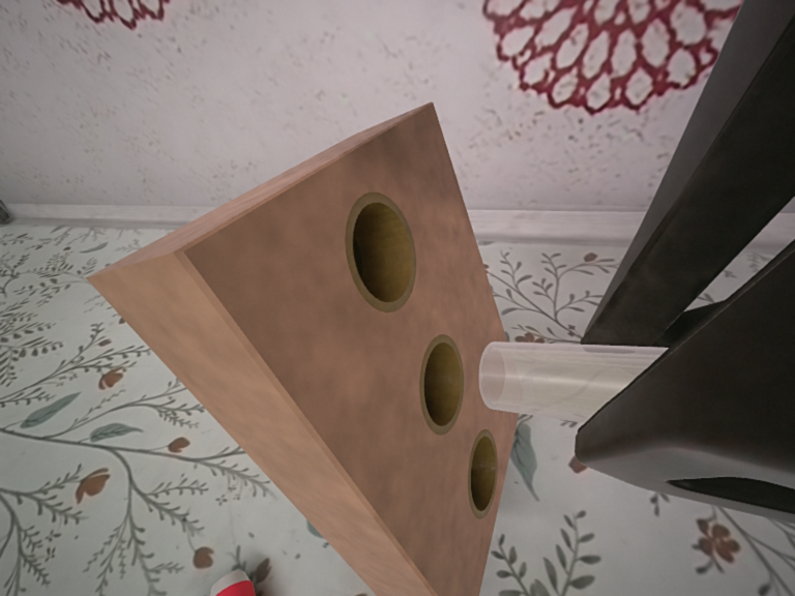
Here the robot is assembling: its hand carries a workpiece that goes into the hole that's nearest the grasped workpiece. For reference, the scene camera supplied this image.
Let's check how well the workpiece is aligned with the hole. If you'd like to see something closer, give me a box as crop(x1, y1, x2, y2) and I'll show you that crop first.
crop(330, 200, 660, 530)
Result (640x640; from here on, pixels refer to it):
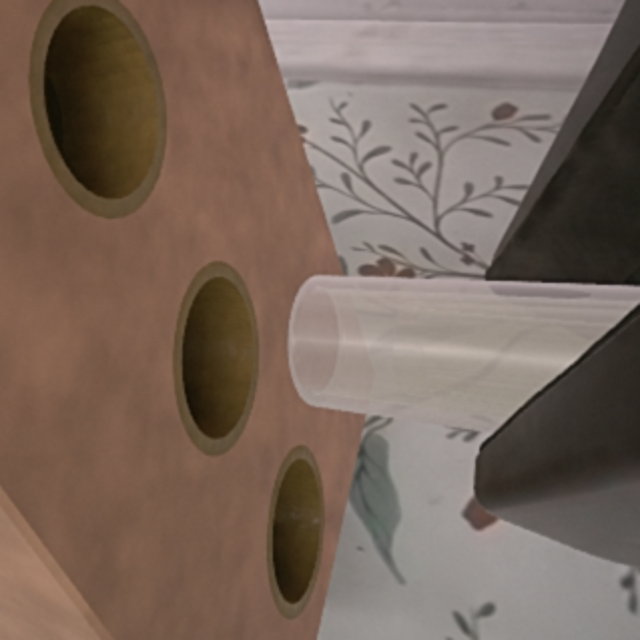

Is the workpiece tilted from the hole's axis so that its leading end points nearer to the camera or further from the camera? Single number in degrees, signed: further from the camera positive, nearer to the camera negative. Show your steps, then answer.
If it were straight, the workpiece would be seen about 71° from end-on
It's seen about 65° from end-on
Its rear end leans 71 - 65 = 6° nearer to the camera, so its leading end points further from the camera
Final answer: 6

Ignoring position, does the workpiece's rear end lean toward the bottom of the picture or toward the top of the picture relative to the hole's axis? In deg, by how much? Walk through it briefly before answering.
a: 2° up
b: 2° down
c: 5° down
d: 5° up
Leading end at (316, 339)
20 mm back along its center line: (503, 355)
If it were straight, that would be at (506, 348)
The difference has a component of 8.0 px toward the bottom of the picture
At about 10.09 px/mm, that's 8.0 / 10.09 = 0.8 mm
Its rear end leans asin(0.8 / 20) = 2° that way, so its leading end points toward the top of the picture
Final answer: b

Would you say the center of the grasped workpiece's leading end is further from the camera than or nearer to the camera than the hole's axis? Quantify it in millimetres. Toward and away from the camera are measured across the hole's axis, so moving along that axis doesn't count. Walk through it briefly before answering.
Leading end at (316, 339), hole at (220, 356)
Gap along the axis ≈ 8.7 mm
Pushed straight in, it lands at (249, 336)
Its miss has a component of 28.1 px further from the camera
Scale that way ≈ 3.6 px/mm
Offset = 28.1 / 3.6 = 7.8 mm
Final answer: Further, 7.8 mm

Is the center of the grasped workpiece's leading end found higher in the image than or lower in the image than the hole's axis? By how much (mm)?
Higher, 2.4 mm

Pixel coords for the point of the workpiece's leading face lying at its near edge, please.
(287, 337)

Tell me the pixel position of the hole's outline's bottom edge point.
(218, 439)

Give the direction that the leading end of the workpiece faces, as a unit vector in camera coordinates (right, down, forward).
[-0.77, 0.05, 0.63]

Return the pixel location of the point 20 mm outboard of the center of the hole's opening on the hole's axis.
(401, 367)
